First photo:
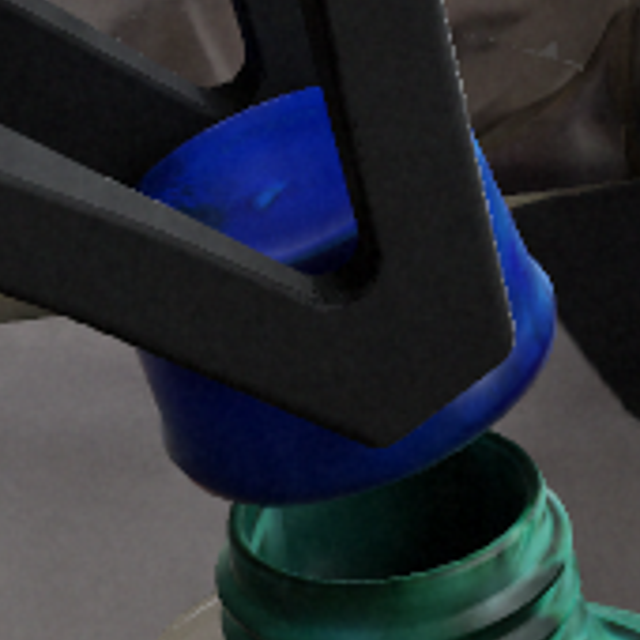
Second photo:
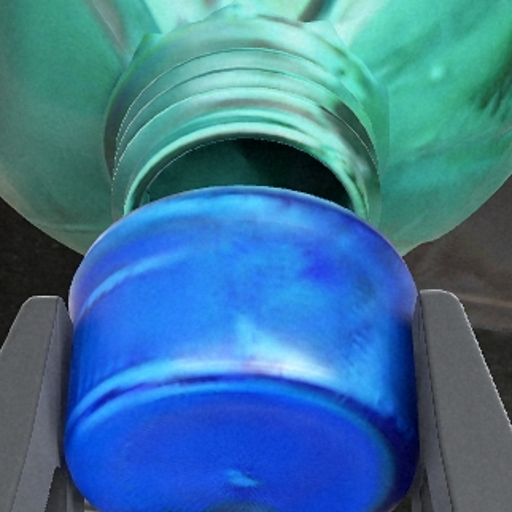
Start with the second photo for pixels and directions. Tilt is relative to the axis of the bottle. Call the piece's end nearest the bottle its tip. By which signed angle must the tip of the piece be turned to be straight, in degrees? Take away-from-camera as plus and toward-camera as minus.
+12°
